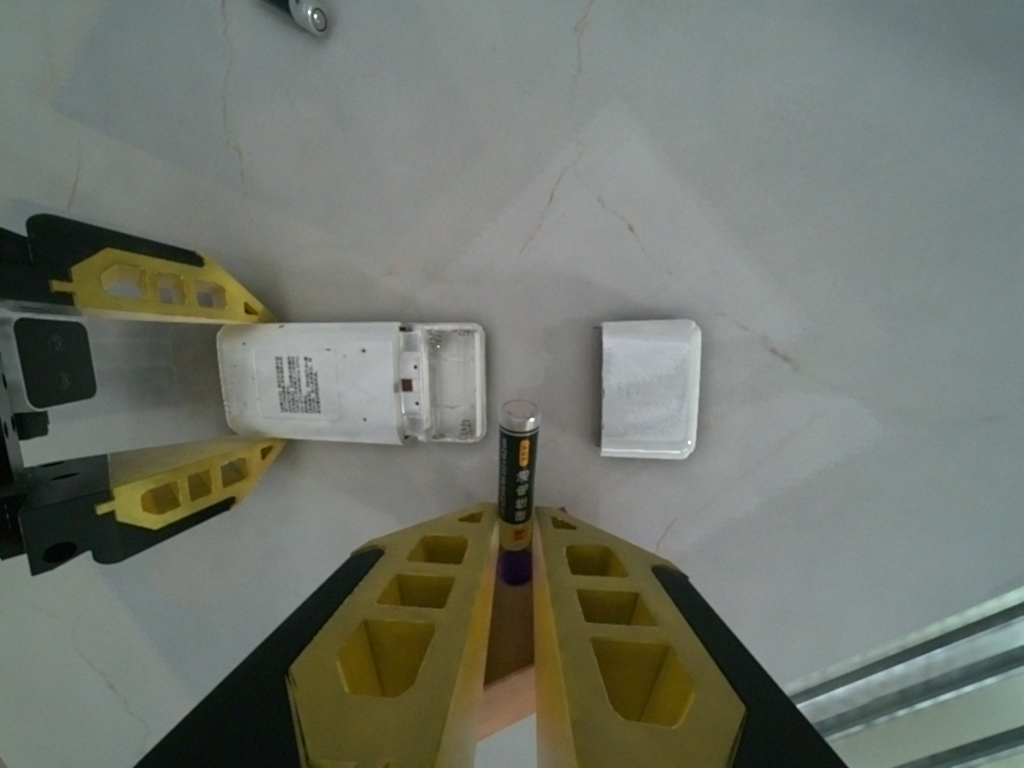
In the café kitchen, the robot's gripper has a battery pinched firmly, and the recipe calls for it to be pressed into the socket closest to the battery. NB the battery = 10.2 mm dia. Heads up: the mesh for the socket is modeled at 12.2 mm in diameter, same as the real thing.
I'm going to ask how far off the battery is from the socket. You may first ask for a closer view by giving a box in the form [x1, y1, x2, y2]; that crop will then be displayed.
[410, 410, 660, 660]
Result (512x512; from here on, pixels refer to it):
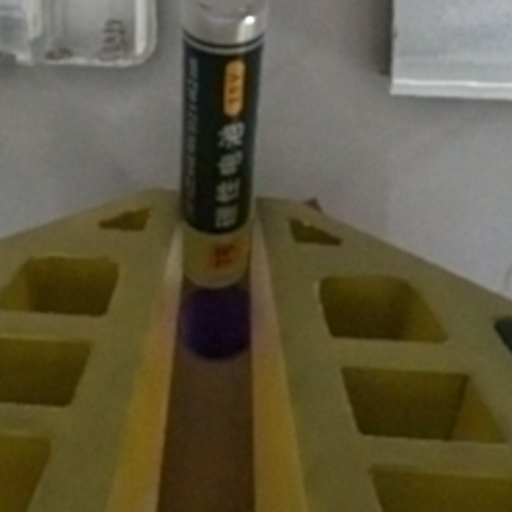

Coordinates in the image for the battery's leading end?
(212, 264)

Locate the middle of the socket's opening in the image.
(218, 319)

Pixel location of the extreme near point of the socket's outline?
(222, 358)

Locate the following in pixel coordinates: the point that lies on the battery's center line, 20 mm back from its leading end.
(217, 157)

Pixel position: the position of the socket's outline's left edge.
(180, 325)

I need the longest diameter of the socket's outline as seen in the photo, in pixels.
77

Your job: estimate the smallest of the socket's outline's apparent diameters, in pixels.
73

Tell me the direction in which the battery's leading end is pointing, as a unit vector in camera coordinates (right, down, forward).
[-0.03, 0.92, 0.40]

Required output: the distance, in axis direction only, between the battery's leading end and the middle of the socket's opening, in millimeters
16.3

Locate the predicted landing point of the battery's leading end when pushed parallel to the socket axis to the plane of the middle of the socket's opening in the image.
(220, 330)

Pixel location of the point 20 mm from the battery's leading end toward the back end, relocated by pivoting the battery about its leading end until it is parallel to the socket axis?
(200, 166)

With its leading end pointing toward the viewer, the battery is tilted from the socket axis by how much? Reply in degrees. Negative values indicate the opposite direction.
4

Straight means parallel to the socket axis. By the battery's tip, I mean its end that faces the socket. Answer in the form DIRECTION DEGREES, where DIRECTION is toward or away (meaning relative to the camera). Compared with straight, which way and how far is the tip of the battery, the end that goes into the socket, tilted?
toward 4

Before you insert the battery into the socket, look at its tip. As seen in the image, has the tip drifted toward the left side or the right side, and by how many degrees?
The left side, 7 degrees

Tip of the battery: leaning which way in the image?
Left

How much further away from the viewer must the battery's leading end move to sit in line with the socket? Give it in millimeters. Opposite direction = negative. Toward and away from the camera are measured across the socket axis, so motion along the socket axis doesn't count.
1.8

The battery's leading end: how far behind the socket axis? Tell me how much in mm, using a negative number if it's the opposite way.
-1.8

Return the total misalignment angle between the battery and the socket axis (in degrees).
8
